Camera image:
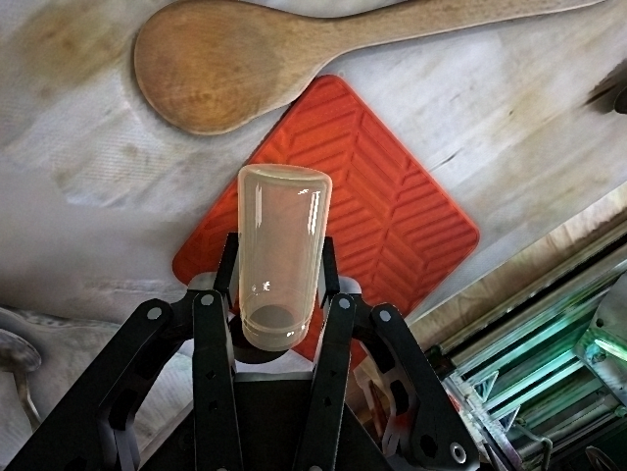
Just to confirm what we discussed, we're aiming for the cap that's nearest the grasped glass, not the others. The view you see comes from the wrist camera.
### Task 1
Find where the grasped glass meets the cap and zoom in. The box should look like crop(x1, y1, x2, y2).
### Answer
crop(80, 130, 390, 440)
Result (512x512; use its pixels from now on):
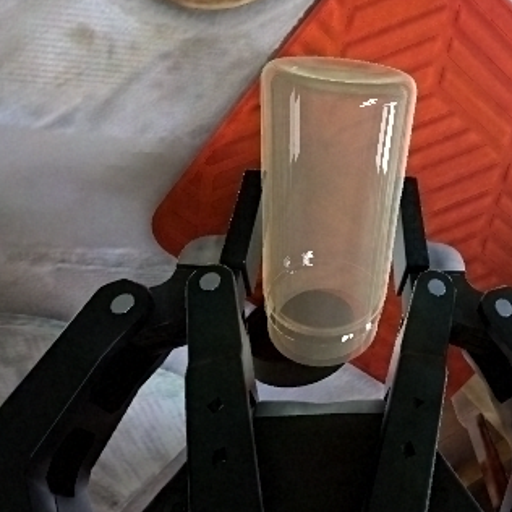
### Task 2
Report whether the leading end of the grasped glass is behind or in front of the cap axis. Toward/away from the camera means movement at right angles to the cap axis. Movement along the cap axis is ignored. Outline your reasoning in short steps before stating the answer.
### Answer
Leading end at (324, 320), cap at (298, 321)
Gap along the axis ≈ 7.4 mm
Pushed straight in, it lands at (325, 335)
Its miss has a component of 17.4 px toward the viewer
Scale that way ≈ 1.5 px/mm
Offset = 17.4 / 1.5 = 11.6 mm
Answer: in front
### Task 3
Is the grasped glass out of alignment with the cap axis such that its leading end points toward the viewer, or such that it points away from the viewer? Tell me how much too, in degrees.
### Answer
away, 9°
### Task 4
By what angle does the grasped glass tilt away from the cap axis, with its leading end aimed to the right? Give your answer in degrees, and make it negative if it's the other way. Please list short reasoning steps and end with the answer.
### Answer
Leading end at (324, 320)
50 mm back along its center line: (331, 216)
If it were straight, that would be at (316, 207)
The difference has a component of 12.7 px to the right
At about 2.73 px/mm, that's 12.7 / 2.73 = 4.7 mm
Its back end leans asin(4.7 / 50) = 5° that way, so its leading end points to the left
Answer: -5
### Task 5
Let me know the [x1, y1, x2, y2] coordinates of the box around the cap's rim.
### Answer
[242, 291, 351, 360]
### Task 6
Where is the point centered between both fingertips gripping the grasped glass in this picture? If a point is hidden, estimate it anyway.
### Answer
(333, 186)
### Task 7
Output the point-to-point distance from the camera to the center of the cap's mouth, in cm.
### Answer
18.7 cm
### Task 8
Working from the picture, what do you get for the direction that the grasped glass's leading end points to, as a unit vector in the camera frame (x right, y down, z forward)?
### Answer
[-0.12, 0.90, 0.41]
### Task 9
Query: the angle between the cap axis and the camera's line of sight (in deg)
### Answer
54°
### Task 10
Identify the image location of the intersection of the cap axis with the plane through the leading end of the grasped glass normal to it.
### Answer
(297, 307)
